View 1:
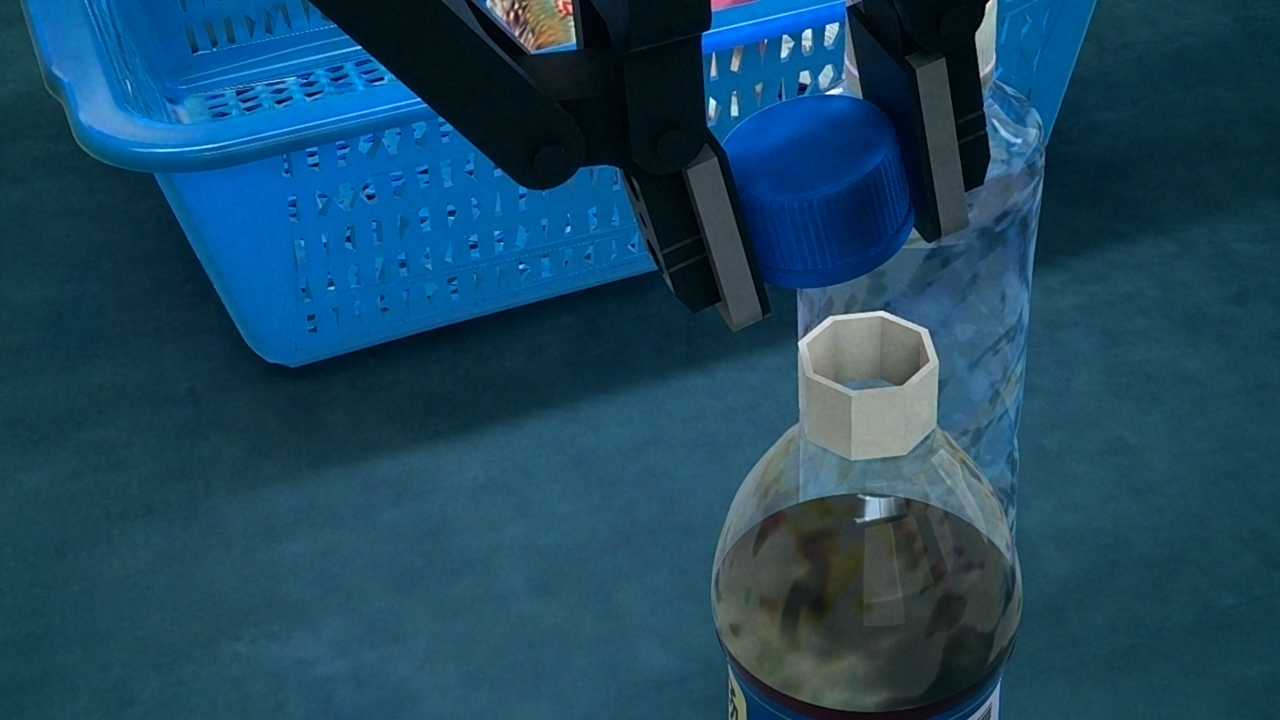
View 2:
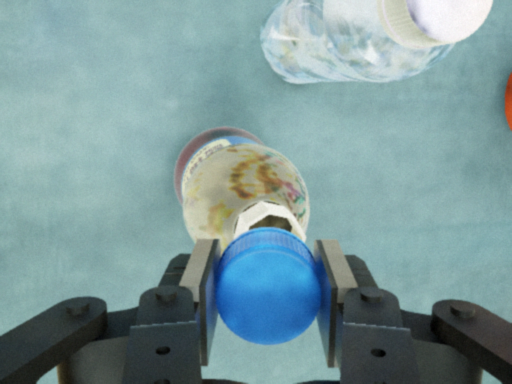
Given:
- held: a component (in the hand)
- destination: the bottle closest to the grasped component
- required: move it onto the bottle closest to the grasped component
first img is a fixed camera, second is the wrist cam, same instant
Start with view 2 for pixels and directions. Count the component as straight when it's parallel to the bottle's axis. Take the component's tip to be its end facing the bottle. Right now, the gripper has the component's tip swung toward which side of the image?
Right
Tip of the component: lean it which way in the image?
Left
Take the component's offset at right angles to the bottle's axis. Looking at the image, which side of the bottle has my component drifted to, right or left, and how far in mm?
Left, 8.4 mm
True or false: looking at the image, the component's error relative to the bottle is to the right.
False
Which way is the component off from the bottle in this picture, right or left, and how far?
Left, 8.4 mm
